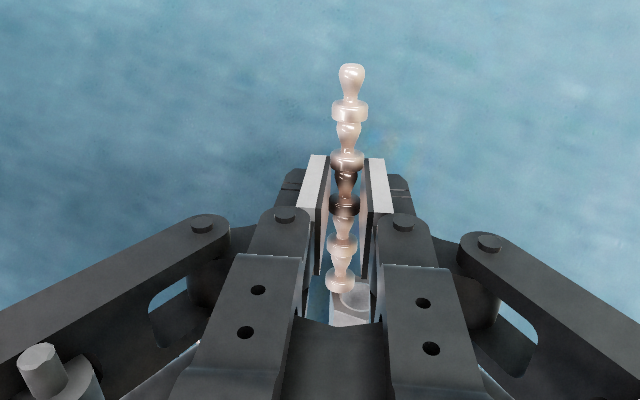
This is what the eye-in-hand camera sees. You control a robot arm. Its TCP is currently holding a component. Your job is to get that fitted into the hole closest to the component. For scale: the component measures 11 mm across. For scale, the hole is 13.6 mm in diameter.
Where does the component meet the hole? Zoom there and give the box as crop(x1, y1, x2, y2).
crop(290, 160, 450, 320)
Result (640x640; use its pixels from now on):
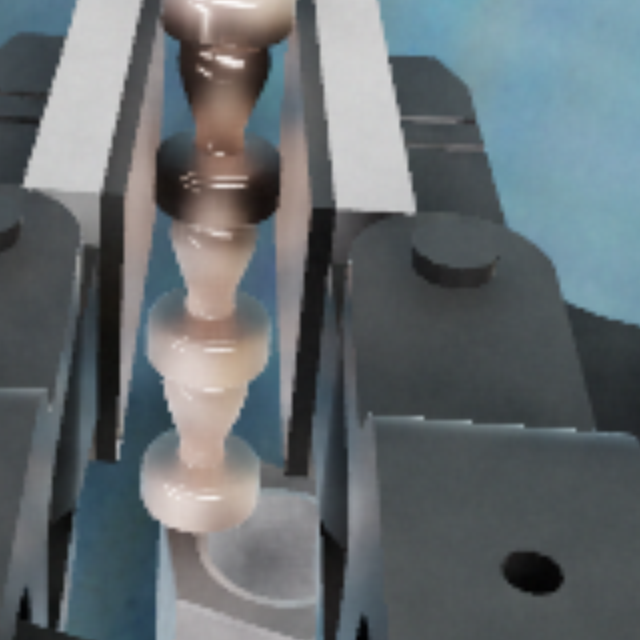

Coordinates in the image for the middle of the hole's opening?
[280, 545]

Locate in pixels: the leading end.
[198, 498]

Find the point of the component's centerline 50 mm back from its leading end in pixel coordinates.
[227, 5]

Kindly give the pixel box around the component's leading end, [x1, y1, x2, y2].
[141, 463, 257, 536]

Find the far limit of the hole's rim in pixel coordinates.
[282, 495]

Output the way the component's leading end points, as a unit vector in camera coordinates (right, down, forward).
[-0.02, 0.89, 0.45]

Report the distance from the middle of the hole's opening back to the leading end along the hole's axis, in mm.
1 mm

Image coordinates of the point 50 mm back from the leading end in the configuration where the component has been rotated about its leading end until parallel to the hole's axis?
[224, 20]

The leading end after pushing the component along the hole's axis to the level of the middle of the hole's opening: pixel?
[198, 508]

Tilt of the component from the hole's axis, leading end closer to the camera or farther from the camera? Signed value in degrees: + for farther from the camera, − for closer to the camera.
-3

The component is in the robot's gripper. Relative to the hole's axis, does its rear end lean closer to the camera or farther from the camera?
Farther

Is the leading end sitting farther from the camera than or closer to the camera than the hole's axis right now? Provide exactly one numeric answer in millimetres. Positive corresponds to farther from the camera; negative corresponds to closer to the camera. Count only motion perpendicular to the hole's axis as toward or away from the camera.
4
